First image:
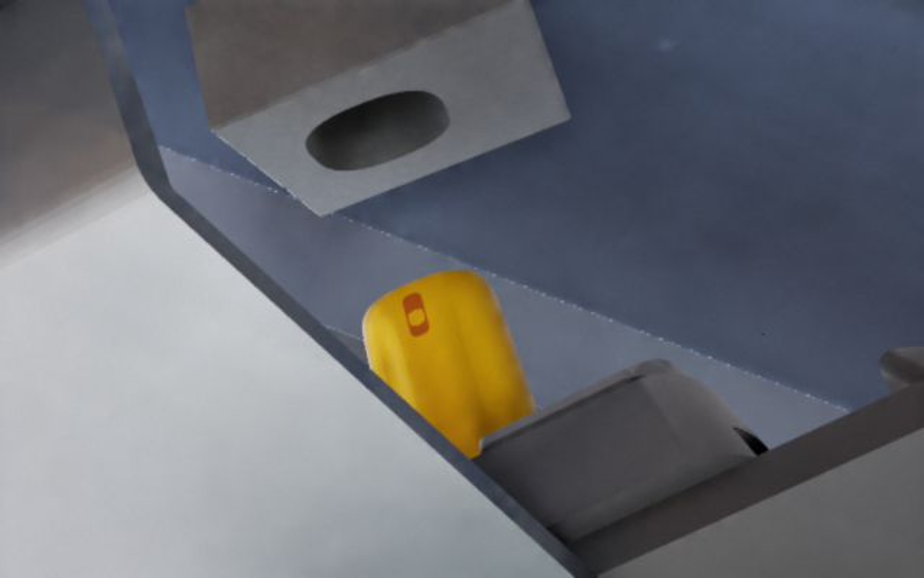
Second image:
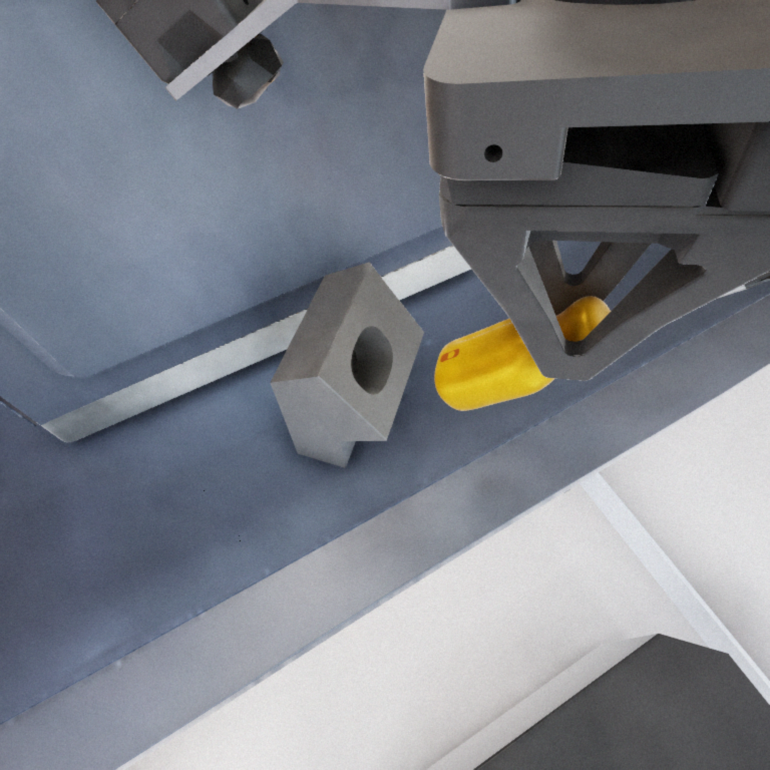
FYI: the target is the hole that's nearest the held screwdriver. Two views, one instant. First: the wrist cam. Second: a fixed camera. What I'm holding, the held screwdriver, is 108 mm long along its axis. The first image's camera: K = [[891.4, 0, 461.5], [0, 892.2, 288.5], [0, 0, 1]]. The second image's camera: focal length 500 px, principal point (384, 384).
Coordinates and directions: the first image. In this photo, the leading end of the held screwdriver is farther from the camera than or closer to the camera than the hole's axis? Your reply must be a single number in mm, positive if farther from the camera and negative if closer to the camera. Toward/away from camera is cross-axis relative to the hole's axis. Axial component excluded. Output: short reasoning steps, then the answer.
The first image: leading end at (426, 300), hole at (379, 133)
The second image: leading end at (451, 378), hole at (373, 360)
Let g be the gap along the axis, d the offset away from the first image's camera, and s the offset to the right in the first image
s ≈ 0.1 mm
In the first image it looks 34.1 mm out along the axis: 0.87 g + 0.5 d = 34.1
In the second image it looks 11.4 mm across the axis (down is positive): 0.82 d - 0.57 s = 11.4
Solving: g = 31.2 mm, d = 14.0 mm
Answer: 14.0
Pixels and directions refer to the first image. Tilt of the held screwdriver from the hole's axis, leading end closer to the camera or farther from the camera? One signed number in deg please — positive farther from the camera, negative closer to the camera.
13
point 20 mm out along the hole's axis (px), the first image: (404, 223)
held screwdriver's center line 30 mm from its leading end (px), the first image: (465, 436)
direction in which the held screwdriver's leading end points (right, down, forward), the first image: [-0.26, -0.81, 0.52]
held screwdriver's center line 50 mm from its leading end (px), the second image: (569, 339)
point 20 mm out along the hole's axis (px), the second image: (412, 354)
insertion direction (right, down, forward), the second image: [-0.78, 0.08, 0.62]
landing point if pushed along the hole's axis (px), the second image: (388, 384)
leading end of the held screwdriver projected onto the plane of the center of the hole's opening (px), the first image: (388, 165)
